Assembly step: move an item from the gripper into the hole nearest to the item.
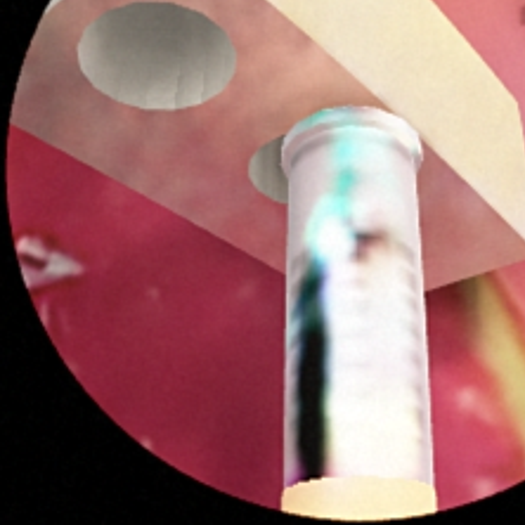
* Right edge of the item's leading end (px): (420, 146)
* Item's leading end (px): (351, 146)
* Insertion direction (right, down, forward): [-0.01, -0.94, 0.33]
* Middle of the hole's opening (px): (315, 171)
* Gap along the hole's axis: 0.0023 m
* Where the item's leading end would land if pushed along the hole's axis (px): (350, 136)
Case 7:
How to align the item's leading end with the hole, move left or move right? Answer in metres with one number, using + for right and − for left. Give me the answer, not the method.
-0.0062
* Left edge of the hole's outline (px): (248, 173)
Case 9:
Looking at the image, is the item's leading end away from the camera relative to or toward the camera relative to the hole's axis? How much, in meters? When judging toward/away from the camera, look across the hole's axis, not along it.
Toward, 0.0103 m
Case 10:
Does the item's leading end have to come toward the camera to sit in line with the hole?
No
